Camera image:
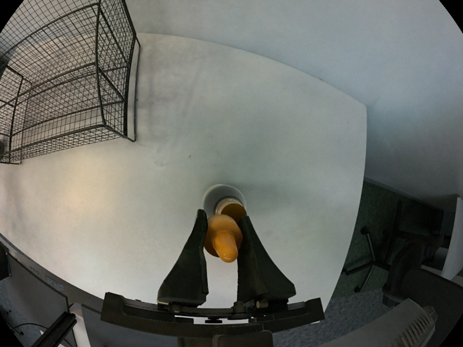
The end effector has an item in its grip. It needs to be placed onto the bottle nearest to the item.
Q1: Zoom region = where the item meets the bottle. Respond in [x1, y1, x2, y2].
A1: [160, 180, 260, 280]
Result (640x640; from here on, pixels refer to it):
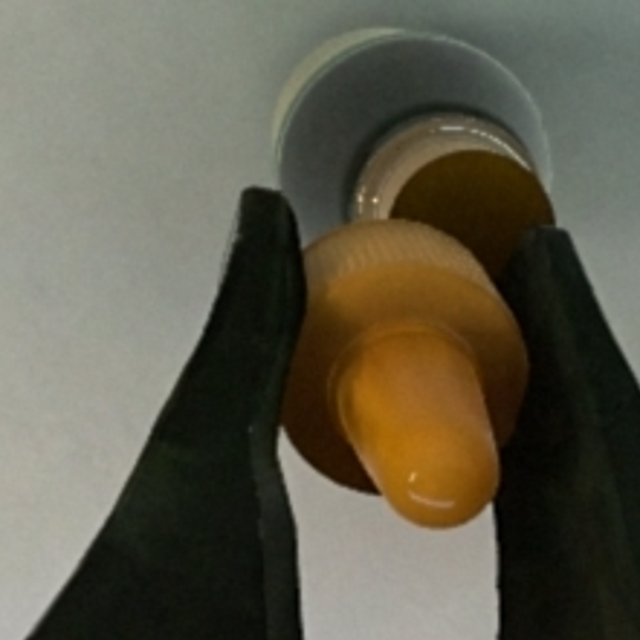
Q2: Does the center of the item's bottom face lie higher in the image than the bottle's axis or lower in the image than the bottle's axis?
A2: Lower
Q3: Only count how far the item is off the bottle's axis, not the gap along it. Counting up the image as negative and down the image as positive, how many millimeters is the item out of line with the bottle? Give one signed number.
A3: +8.8 mm
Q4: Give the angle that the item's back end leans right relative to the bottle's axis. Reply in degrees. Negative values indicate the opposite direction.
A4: 2.2
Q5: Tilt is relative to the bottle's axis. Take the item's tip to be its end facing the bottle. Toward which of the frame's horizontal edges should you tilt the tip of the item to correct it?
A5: Toward the bottom edge
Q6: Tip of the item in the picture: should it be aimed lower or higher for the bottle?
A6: lower
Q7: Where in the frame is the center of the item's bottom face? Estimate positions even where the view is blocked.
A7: x=381, y=331
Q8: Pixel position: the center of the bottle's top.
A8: x=472, y=234
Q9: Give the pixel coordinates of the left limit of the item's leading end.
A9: x=261, y=334
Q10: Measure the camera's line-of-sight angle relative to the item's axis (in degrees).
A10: 21.7 degrees
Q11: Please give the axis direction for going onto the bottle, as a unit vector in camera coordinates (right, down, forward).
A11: [-0.16, 0.04, 0.99]
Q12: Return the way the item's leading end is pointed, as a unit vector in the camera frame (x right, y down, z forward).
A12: [-0.20, -0.04, 0.98]
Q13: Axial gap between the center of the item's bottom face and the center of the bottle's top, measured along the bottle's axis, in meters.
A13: Unclear from nearly end-on: roughly 0.0060 to 0.0240 m. A look from the side would settle it.
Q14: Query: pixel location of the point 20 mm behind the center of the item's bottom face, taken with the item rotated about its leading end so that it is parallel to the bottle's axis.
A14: x=398, y=377
